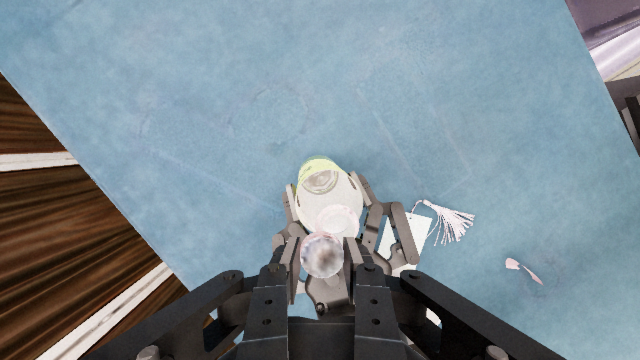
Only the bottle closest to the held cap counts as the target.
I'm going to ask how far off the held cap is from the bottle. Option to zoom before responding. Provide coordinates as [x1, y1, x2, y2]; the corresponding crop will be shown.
[270, 180, 390, 300]
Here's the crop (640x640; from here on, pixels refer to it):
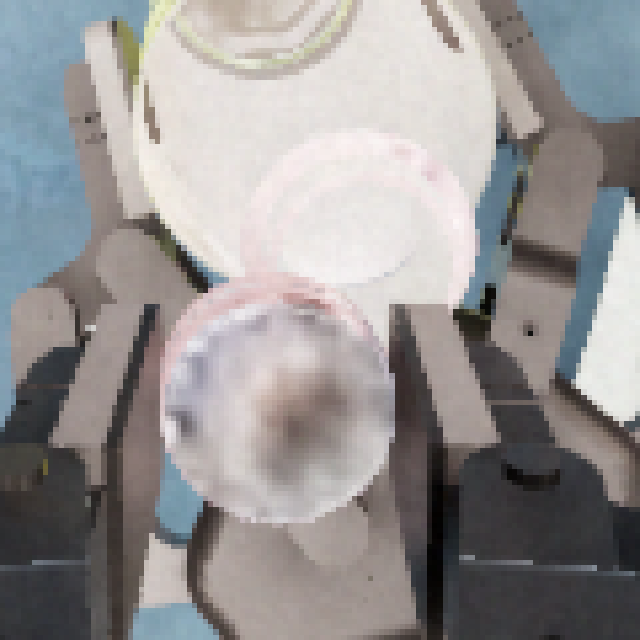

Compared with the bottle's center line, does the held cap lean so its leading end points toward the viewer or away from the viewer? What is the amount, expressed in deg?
away, 5 degrees

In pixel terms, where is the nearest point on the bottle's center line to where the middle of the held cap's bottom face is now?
[370, 285]

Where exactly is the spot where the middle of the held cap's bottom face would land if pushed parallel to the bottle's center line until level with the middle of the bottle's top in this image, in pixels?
[273, 361]

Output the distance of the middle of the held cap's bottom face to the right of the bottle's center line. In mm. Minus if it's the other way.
-13.0

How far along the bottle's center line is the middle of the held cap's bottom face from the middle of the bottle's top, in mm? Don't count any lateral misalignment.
6.4 mm

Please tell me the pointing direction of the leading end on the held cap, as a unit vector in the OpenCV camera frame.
[0.01, -0.08, 1.00]

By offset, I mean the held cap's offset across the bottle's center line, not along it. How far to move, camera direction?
11.2 mm toward the camera.

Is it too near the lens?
No

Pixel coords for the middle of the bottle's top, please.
[365, 266]

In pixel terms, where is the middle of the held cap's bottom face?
[274, 384]

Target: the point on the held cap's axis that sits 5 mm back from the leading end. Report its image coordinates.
[274, 400]
